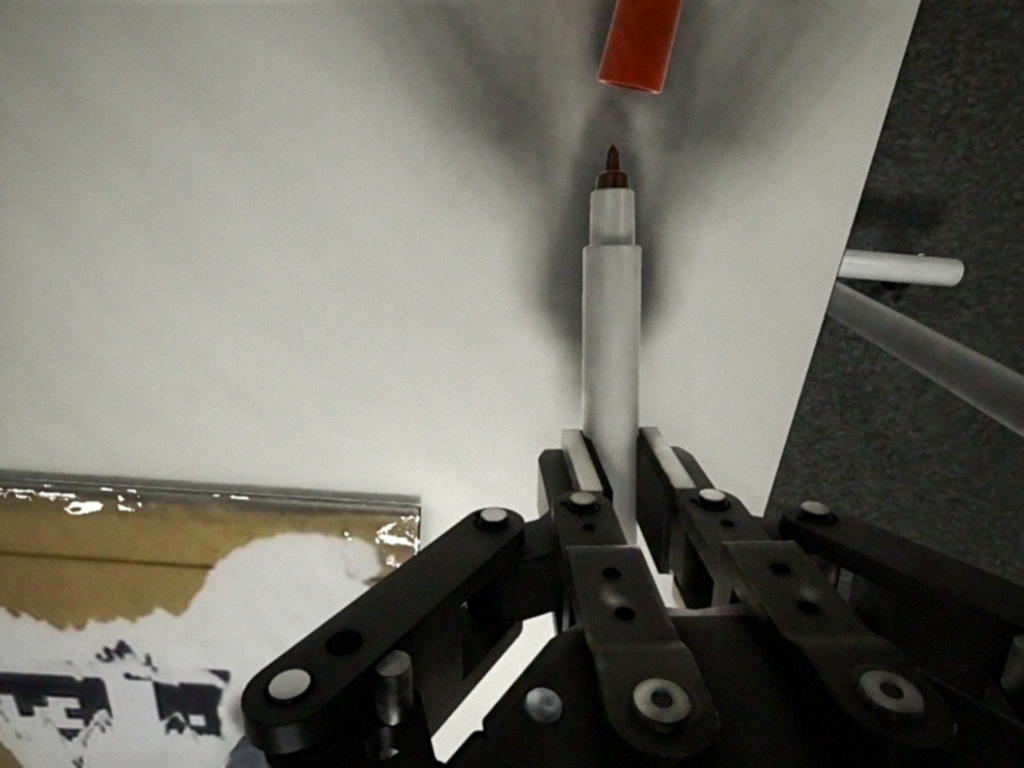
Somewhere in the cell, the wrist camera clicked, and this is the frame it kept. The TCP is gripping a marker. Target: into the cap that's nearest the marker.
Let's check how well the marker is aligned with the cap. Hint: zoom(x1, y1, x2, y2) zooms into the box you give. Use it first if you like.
zoom(500, 40, 760, 300)
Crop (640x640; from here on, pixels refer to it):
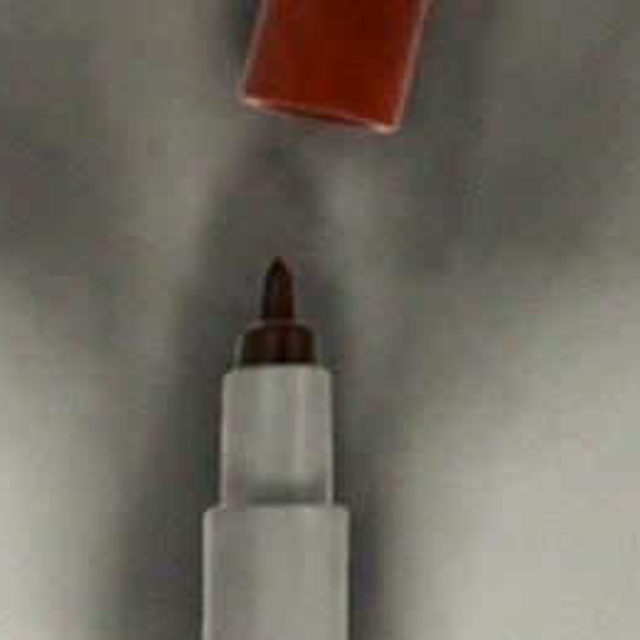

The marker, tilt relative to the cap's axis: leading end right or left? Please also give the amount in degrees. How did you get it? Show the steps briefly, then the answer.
Leading end at (278, 254)
30 mm back along its center line: (275, 547)
If it were straight, that would be at (209, 537)
The difference has a component of 65.5 px right
At about 9.21 px/mm, that's 65.5 / 9.21 = 7.1 mm
Its rear end leans asin(7.1 / 30) = 14° that way, so its leading end points left
So: 14° left

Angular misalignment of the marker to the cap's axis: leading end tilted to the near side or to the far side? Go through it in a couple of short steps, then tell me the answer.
If it were straight, the marker would be seen about 91° from end-on
It's seen about 75° from end-on
Its rear end leans 91 - 75 = 16° to the near side, so its leading end points to the far side
So: far side
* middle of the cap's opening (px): (317, 115)
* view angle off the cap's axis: 86°
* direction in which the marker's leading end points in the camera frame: [-0.01, -0.99, -0.11]
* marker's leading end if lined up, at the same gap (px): (282, 255)
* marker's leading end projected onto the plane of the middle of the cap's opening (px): (312, 112)
